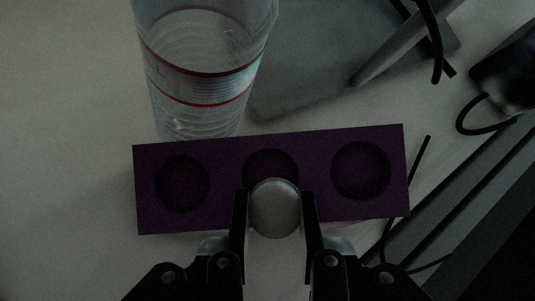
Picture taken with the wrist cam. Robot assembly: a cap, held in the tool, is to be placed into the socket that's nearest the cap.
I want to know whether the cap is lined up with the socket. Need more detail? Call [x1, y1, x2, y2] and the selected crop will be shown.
[190, 131, 360, 301]
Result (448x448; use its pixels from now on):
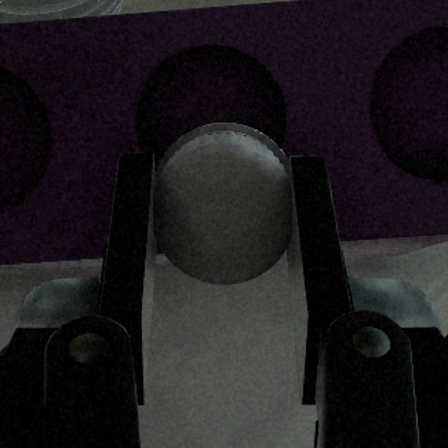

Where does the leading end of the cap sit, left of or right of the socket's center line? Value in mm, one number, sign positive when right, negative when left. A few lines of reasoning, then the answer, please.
Leading end at [224, 192], socket at [209, 123]
Gap along the axis ≈ 15.1 mm
Pushed straight in, it lands at [226, 182]
Its miss has a component of 16.7 px right
Scale that way ≈ 4.84 px/mm
Offset = 16.7 / 4.84 = 3.5 mm
Final answer: 3.5

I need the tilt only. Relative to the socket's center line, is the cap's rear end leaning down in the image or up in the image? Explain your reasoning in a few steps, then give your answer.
Leading end at [224, 192]
10 mm back along its center line: [223, 206]
If it were straight, that would be at [223, 200]
The difference has a component of 6.3 px down in the image
At about 5.58 px/mm, that's 6.3 / 5.58 = 1.1 mm
Its rear end leans asin(1.1 / 10) = 6° that way, so its leading end points up in the image
Final answer: Down

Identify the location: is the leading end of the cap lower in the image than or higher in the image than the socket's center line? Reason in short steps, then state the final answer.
Leading end at [224, 192], socket at [209, 123]
Gap along the axis ≈ 15.1 mm
Pushed straight in, it lands at [226, 182]
Its miss has a component of 59.5 px down in the image
Scale that way ≈ 4.85 px/mm
Offset = 59.5 / 4.85 = 12.3 mm
Final answer: Lower

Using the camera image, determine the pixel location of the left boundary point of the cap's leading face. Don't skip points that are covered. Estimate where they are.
[153, 192]

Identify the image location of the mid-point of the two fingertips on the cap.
[223, 194]

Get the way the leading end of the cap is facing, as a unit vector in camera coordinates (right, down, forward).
[0.04, -0.10, 0.99]

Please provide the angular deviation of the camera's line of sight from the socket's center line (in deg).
4

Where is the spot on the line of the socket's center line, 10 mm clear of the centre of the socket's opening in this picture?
[207, 126]

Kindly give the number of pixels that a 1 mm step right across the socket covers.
4.8
